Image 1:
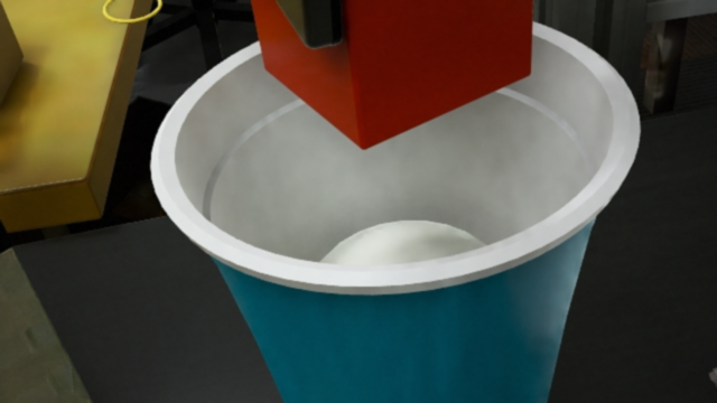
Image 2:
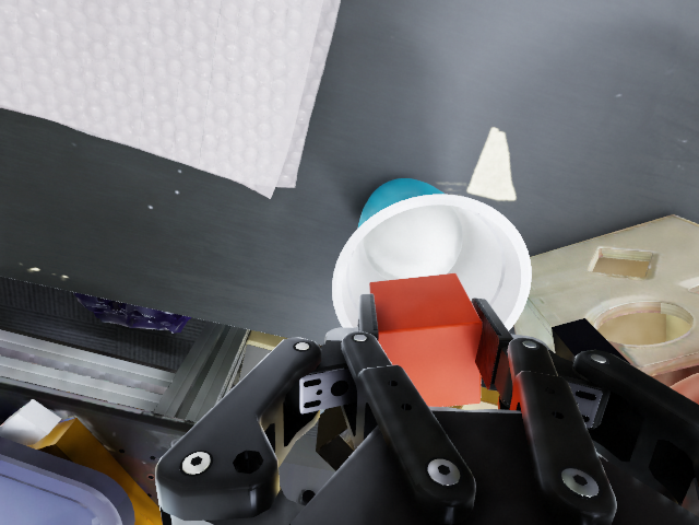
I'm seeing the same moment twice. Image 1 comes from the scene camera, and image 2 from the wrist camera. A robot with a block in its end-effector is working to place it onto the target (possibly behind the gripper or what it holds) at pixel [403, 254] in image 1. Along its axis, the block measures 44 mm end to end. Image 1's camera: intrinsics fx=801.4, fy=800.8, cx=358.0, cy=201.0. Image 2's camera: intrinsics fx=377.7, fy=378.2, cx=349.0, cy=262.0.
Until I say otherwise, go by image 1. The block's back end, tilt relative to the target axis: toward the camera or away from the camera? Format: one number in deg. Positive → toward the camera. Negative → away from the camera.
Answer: 0

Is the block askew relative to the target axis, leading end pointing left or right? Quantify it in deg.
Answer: 0 degrees

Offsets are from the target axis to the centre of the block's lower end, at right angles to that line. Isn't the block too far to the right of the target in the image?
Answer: Yes

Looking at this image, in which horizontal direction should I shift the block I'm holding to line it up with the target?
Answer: To the left.

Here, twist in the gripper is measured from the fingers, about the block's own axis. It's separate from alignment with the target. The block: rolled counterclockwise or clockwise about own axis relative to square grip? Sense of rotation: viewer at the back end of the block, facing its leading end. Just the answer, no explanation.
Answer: Counterclockwise

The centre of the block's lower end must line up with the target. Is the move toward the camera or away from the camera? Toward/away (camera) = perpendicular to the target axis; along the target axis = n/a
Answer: Toward

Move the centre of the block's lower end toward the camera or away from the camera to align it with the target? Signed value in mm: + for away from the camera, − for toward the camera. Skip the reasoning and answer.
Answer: -15.5
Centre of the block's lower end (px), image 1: (392, 73)
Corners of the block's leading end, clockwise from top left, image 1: (263, 70), (415, 11), (533, 76), (363, 153)
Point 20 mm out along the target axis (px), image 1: (396, 190)
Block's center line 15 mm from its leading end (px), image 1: (387, 12)
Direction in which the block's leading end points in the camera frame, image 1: [0.11, 0.78, 0.62]
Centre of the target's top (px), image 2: (419, 257)
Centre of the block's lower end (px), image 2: (414, 313)
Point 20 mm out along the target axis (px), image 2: (424, 272)
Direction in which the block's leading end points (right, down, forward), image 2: [0.02, -0.43, 0.90]
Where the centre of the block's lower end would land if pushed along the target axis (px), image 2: (404, 277)
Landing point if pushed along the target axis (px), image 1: (406, 212)
